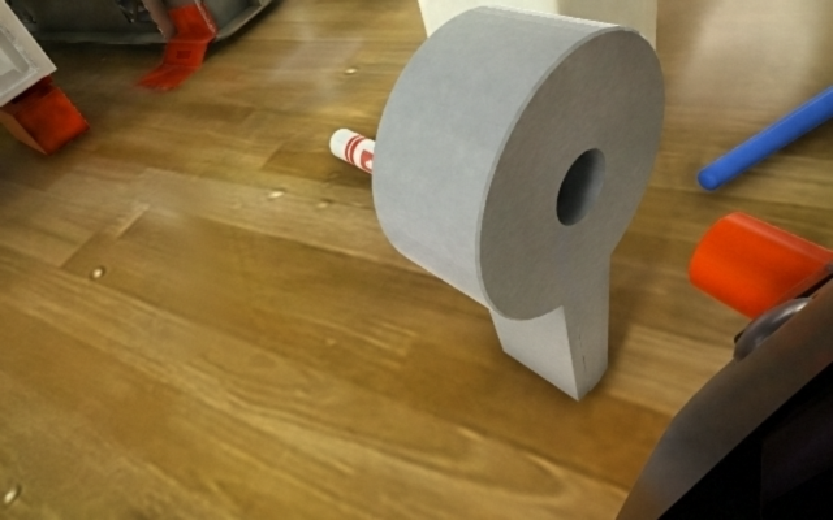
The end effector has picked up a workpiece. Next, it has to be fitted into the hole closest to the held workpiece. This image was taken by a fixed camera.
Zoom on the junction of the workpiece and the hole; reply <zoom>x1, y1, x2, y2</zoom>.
<zoom>403, 10, 833, 440</zoom>
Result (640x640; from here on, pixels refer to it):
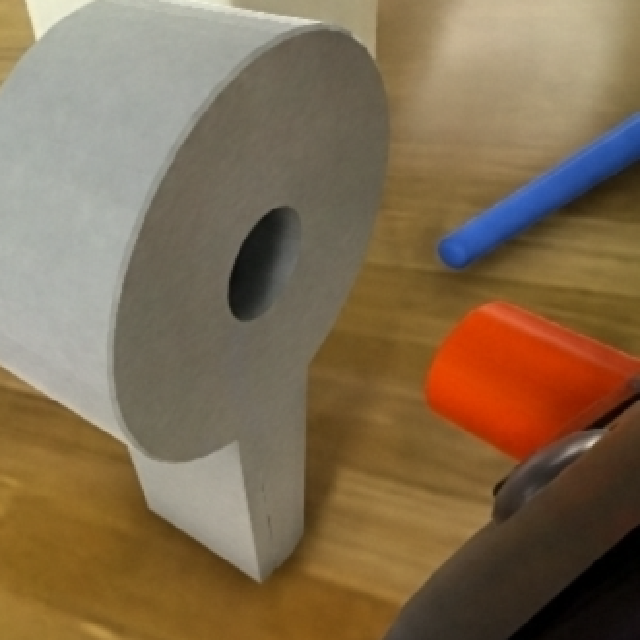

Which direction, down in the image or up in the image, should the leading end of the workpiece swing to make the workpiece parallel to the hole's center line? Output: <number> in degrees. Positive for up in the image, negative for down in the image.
-4

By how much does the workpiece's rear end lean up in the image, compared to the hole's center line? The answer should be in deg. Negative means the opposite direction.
-4

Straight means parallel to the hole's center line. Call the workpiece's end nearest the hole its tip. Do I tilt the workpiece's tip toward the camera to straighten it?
Yes.

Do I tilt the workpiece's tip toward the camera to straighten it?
Yes.

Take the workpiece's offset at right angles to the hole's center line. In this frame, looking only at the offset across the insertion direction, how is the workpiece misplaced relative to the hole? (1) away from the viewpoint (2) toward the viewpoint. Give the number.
2

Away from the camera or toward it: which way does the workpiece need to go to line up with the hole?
away

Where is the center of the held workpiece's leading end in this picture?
(469, 358)

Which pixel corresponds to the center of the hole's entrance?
(265, 265)

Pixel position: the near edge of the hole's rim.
(237, 253)

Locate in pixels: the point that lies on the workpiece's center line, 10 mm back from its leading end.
(552, 400)

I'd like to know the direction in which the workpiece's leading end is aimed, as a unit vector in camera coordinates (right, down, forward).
[-0.49, -0.45, 0.75]

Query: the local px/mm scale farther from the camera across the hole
3.4

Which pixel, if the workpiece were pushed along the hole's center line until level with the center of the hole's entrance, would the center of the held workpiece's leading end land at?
(244, 268)

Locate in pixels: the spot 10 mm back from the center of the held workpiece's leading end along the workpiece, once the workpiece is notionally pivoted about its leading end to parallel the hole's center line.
(562, 396)

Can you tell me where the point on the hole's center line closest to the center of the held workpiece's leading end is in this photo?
(486, 351)

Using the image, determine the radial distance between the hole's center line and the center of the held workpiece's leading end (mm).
5.3
